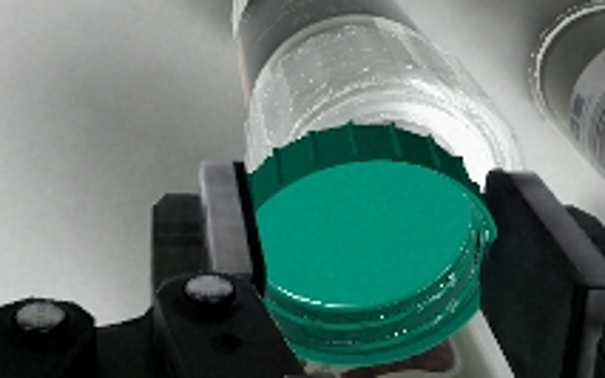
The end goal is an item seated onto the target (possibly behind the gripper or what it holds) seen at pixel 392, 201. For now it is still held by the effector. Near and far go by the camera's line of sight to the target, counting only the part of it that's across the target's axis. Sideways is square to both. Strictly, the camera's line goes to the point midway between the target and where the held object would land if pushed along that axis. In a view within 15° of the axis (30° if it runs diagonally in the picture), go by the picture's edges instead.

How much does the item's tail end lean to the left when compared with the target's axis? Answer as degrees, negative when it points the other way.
6
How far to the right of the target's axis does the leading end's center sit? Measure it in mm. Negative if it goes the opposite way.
-6.9
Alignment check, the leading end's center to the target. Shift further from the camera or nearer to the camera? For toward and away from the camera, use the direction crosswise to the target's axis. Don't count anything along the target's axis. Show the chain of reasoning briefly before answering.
Leading end at [353, 218], target at [392, 201]
Gap along the axis ≈ 13.0 mm
Pushed straight on, it lands at [341, 184]
Its miss has a component of 34.4 px nearer to the camera
Scale that way ≈ 5.44 px/mm
Offset = 34.4 / 5.44 = 6.3 mm
Answer: Further
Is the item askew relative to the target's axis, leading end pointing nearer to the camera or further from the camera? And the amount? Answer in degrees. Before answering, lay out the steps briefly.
Leading end at [353, 218]
10 mm back along its center line: [362, 262]
If it were straight, that would be at [363, 247]
The difference has a component of 14.6 px further from the camera
At about 6.09 px/mm, that's 14.6 / 6.09 = 2.4 mm
Its tail end leans asin(2.4 / 10) = 14° that way, so its leading end points nearer to the camera
Answer: 14° nearer
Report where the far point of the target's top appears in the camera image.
[429, 294]
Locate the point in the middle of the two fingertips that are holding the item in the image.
[357, 229]
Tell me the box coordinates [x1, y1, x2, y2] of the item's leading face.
[228, 115, 479, 309]
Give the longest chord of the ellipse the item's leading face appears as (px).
252
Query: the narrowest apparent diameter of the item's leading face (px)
191
